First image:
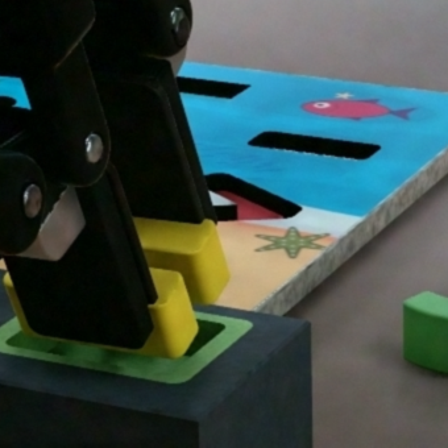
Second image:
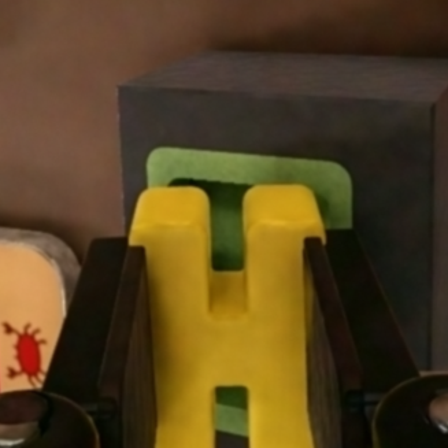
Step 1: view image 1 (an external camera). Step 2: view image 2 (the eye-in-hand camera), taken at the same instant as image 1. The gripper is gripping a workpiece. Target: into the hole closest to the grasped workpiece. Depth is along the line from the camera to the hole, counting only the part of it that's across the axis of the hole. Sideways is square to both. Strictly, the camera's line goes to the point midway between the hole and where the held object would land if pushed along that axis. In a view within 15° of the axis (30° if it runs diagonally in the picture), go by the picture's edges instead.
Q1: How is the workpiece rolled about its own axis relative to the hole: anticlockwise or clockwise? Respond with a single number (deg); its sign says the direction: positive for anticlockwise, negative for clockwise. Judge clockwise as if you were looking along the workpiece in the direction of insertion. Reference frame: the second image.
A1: -1
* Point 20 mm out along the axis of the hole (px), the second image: (186, 370)
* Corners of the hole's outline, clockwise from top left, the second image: (165, 176), (329, 192), (331, 427), (175, 395)
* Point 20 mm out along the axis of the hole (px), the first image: (111, 227)
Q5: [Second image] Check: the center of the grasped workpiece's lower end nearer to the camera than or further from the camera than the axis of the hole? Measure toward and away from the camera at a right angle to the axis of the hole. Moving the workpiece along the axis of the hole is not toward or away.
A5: Nearer
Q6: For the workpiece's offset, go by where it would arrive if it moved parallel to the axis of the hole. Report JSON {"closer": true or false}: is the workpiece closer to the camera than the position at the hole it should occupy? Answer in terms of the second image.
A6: {"closer": true}
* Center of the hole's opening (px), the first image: (116, 334)
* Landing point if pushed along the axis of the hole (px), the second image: (245, 284)
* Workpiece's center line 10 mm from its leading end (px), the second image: (229, 341)
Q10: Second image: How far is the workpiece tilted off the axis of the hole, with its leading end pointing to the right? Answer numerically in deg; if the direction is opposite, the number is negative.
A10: -18
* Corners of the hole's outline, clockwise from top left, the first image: (0, 344), (68, 296), (230, 324), (168, 375)
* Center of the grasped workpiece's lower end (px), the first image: (126, 304)
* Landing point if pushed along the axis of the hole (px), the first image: (128, 335)
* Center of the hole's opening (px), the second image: (247, 300)
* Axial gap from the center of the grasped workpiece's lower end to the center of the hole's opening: 5.9 mm
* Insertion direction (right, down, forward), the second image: [0.41, -0.19, 0.89]
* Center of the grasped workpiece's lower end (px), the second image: (228, 302)
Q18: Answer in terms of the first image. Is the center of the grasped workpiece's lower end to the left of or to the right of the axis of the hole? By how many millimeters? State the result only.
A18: Right, 2.0 mm
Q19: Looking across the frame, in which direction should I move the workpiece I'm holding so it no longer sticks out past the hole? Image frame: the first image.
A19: To the left.
